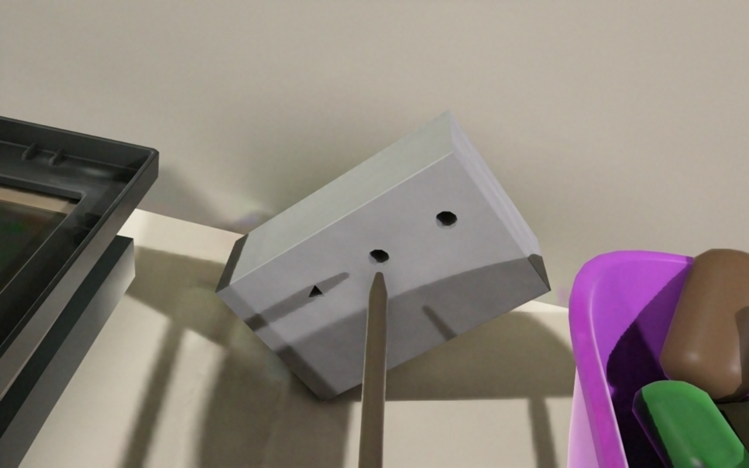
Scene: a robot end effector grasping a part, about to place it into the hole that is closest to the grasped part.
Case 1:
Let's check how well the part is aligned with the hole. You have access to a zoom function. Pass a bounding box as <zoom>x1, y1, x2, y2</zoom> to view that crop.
<zoom>310, 230, 430, 350</zoom>
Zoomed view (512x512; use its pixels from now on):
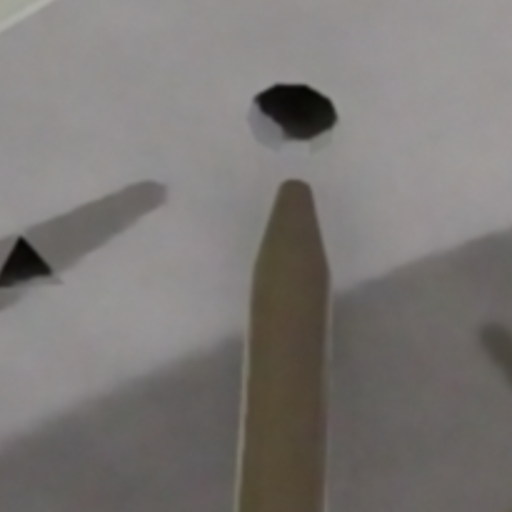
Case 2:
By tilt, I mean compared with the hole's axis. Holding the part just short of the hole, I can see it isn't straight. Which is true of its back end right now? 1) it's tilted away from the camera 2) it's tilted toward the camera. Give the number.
1
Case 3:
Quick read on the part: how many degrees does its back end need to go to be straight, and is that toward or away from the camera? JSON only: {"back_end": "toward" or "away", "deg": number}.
{"back_end": "toward", "deg": 3}
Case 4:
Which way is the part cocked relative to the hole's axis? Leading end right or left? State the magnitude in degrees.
Left, 1 degree
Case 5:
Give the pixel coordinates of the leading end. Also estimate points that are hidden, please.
(294, 192)
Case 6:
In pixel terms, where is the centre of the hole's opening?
(293, 120)
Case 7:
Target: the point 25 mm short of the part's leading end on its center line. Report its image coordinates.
(284, 449)
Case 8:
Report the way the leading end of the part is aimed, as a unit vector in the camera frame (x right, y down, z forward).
[0.03, -0.58, 0.82]
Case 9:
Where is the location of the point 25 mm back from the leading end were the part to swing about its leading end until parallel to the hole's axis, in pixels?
(275, 430)
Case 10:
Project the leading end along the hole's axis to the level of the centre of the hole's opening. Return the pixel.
(300, 118)
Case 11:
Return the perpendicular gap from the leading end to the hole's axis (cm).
0.1 cm
